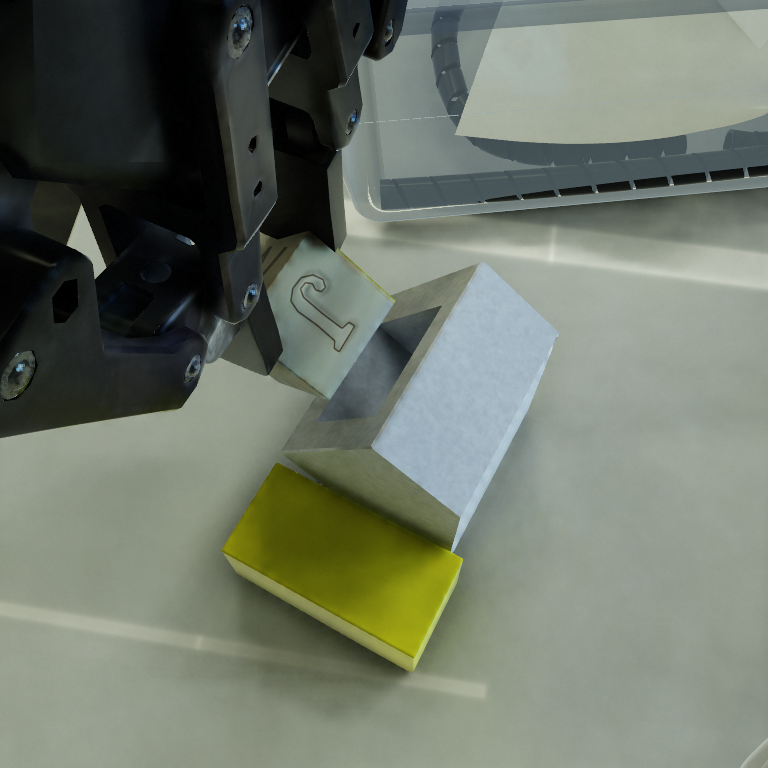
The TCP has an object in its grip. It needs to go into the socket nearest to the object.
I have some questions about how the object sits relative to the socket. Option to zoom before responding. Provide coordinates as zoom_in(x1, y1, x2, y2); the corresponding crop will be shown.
zoom_in(190, 180, 530, 520)
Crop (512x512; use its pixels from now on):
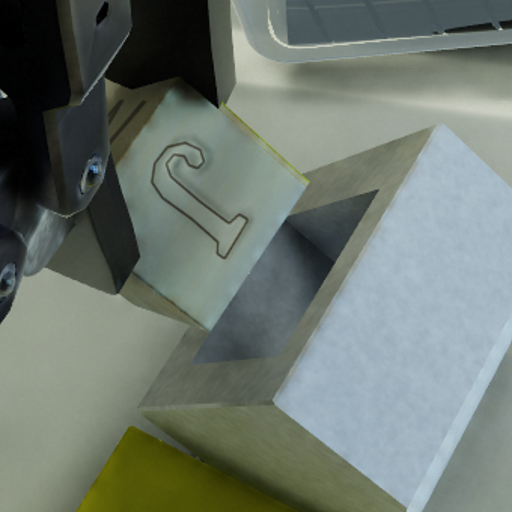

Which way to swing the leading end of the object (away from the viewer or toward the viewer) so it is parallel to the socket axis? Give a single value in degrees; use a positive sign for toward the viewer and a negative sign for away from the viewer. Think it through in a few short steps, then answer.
If it were straight, the object would be seen about 74° from end-on
It's seen about 64° from end-on
Its back end leans 74 - 64 = 10° toward the viewer, so its leading end points away from the viewer
Answer: 10

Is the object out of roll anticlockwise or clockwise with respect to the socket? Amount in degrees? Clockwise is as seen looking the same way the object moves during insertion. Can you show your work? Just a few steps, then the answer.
Across its leading end, its midline runs from x=169, y=319 to x=266, y=176
Matched to the socket, that would run from x=176, y=320 to x=259, y=176
So it's rolled about 9° clockwise
Answer: Clockwise, 9°

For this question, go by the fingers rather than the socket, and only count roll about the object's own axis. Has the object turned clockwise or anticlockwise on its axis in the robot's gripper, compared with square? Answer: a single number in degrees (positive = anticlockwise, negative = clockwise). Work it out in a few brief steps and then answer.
Across its leading end, its midline runs from x=169, y=319 to x=266, y=176
Square in the fingers, that would run from x=177, y=320 to x=258, y=176
So it's rolled about 10° clockwise
Answer: -10

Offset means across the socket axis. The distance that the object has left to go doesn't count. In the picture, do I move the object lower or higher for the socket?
Move it higher in the picture.
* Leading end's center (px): x=218, y=246
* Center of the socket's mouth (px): x=280, y=280
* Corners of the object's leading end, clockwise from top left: x=226, y=171, x=312, y=180, x=210, y=333, x=133, y=307
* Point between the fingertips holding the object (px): x=118, y=165
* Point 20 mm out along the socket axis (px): x=196, y=209
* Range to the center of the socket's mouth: 22.4 cm
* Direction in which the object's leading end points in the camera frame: [0.66, 0.56, 0.51]
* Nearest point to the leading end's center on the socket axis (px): x=225, y=234
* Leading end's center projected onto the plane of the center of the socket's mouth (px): x=274, y=293
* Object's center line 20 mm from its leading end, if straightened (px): x=129, y=173
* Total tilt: 10°
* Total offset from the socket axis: 3.1 mm
